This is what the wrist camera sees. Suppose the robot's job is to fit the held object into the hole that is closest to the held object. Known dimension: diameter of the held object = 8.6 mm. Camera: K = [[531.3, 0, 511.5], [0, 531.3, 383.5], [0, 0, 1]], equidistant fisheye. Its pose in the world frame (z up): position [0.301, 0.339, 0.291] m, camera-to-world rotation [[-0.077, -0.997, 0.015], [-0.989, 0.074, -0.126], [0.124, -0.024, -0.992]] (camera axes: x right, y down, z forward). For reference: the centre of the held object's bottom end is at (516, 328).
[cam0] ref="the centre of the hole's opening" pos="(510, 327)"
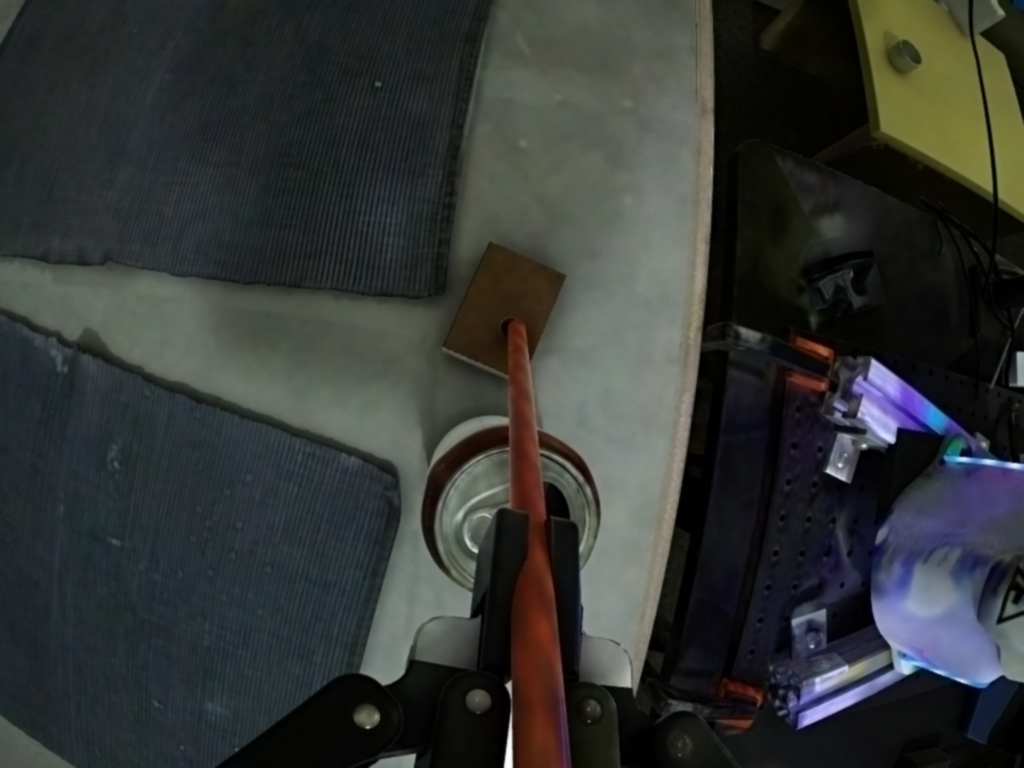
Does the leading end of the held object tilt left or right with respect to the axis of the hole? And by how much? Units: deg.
right, 6°

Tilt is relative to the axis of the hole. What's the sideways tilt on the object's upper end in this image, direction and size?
Left, 6°

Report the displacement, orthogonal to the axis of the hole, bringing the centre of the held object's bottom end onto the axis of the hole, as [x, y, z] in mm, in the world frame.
[0.5, 2.9, 0.0]

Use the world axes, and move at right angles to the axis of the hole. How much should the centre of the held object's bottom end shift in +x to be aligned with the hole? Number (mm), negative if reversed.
+0.5

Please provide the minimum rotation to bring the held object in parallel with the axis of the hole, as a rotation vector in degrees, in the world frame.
[8, 24, 0]

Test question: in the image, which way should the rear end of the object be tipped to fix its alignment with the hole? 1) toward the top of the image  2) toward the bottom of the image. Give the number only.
1

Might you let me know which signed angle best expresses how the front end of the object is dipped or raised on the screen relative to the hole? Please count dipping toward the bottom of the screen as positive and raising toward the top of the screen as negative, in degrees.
-24°
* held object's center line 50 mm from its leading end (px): (518, 362)
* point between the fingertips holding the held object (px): (524, 534)
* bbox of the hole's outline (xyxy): [500, 317, 520, 337]
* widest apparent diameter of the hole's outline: 20 px
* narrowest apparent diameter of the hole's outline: 20 px
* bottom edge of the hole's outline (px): (510, 337)
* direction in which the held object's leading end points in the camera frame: [-0.01, -0.39, 0.92]
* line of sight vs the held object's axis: 17°

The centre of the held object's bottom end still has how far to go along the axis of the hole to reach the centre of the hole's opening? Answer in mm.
Can't tell exactly when looking along the axis: about 0 to 26 mm. A side view would help.
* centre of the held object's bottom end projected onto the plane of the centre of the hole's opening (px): (516, 328)
